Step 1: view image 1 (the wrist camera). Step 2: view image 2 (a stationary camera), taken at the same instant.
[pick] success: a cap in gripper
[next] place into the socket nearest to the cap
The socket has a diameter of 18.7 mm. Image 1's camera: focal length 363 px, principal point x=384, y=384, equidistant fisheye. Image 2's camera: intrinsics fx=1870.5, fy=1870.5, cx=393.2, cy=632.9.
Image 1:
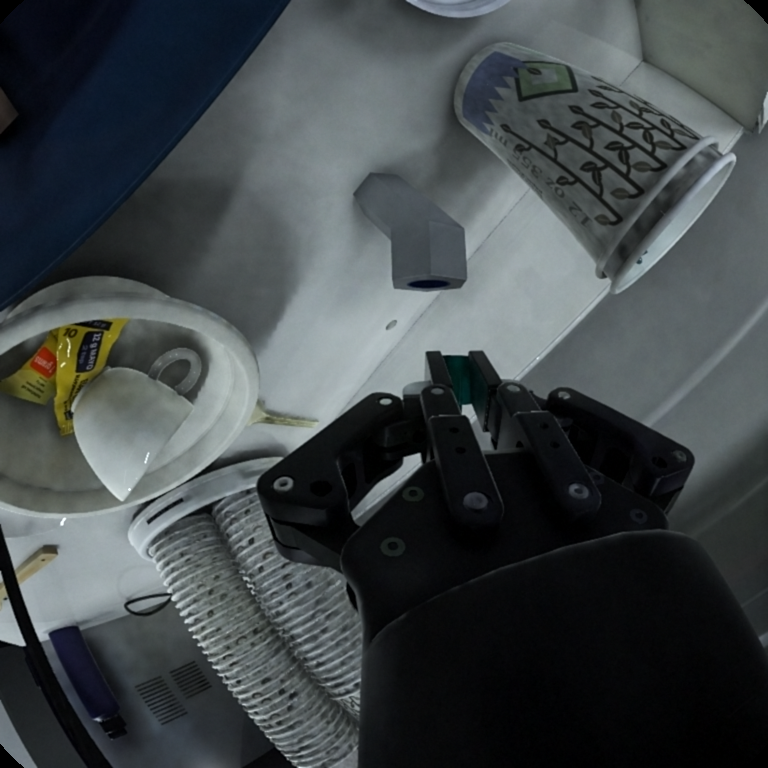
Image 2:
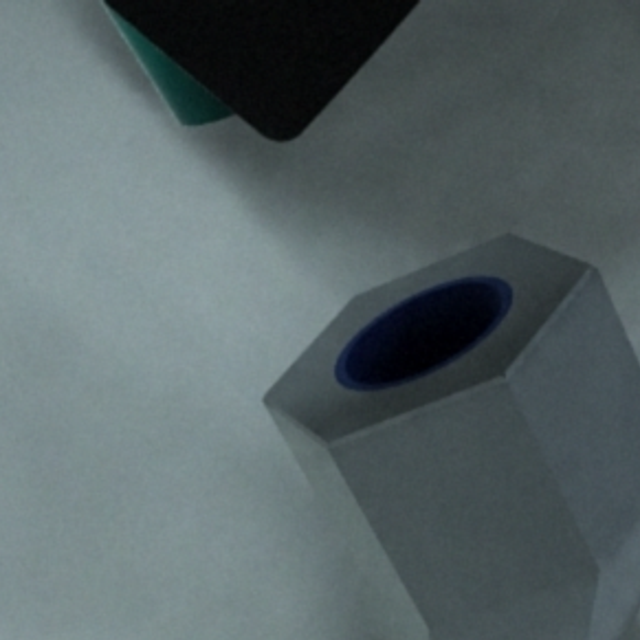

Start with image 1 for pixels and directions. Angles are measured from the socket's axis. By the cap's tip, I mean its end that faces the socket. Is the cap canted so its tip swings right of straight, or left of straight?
Right
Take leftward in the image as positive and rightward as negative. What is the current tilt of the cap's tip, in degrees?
-1.5°
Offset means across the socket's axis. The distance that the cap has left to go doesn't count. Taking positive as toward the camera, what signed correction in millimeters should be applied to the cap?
+2.1 mm
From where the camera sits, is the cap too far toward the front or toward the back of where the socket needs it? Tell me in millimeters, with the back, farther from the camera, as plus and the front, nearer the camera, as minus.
+2.1 mm
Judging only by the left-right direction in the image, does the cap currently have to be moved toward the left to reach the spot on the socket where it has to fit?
Yes
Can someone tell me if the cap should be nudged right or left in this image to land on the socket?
It should be nudged left.
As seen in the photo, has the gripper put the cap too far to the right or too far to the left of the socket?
It has put it too far to the right.
